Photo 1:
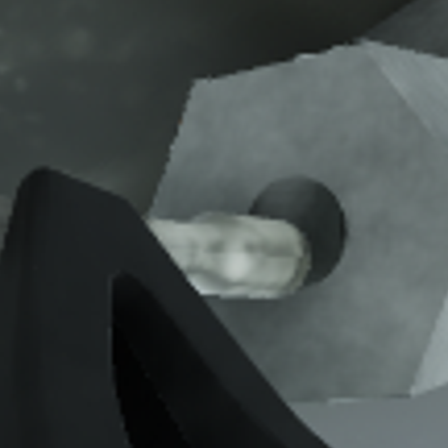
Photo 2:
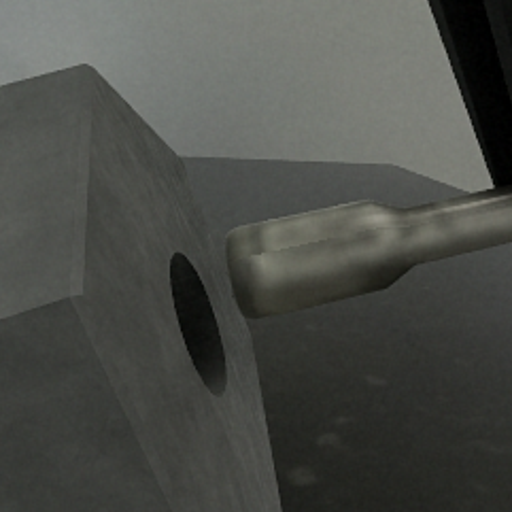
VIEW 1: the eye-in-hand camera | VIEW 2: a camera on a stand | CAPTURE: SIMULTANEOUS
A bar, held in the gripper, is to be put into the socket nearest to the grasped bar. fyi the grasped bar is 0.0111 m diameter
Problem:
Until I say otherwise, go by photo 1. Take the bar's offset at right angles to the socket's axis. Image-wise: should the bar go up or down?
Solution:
Up
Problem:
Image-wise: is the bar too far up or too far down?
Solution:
Too far down
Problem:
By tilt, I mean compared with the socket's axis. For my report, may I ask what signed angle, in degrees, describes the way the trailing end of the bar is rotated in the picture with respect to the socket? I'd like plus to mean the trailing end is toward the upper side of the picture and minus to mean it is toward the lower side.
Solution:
+5°
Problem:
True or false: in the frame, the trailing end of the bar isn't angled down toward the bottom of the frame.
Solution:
True
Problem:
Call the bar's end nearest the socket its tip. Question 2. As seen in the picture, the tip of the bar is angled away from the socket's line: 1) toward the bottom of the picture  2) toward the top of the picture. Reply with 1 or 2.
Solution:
1
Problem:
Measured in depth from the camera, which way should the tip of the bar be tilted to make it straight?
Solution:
Away from the camera
